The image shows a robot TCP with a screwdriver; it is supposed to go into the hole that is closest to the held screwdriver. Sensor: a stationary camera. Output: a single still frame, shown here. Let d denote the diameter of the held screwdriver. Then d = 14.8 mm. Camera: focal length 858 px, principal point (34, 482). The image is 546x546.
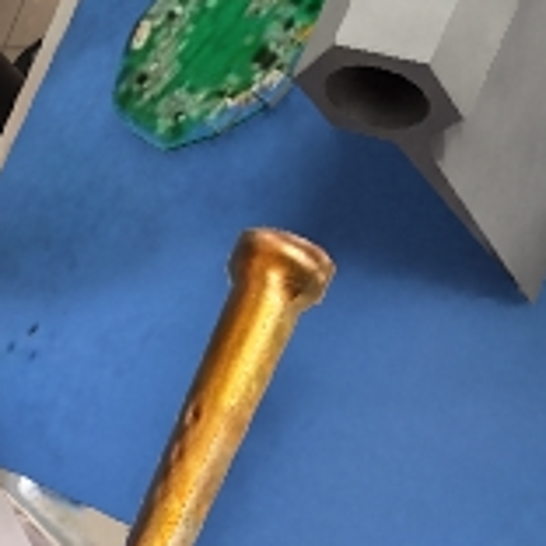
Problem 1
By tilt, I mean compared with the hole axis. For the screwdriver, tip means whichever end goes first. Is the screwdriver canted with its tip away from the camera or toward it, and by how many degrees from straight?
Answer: Tip toward the camera, 7°
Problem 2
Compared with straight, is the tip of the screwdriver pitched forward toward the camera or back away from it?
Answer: The tip is pitched forward toward the camera.
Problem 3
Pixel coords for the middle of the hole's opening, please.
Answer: (375, 98)
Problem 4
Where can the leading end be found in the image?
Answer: (290, 242)
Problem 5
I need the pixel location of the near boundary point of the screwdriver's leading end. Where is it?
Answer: (295, 230)
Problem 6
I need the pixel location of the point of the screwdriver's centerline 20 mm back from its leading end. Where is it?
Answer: (234, 369)
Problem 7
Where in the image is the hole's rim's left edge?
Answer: (324, 81)
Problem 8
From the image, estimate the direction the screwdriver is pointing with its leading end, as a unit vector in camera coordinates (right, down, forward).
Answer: [0.38, -0.92, -0.13]
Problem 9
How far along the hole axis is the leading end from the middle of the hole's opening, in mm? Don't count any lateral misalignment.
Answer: 24.1 mm
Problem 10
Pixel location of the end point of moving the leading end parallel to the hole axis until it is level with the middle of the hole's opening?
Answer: (357, 91)
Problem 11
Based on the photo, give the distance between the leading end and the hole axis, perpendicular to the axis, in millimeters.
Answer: 2.8 mm
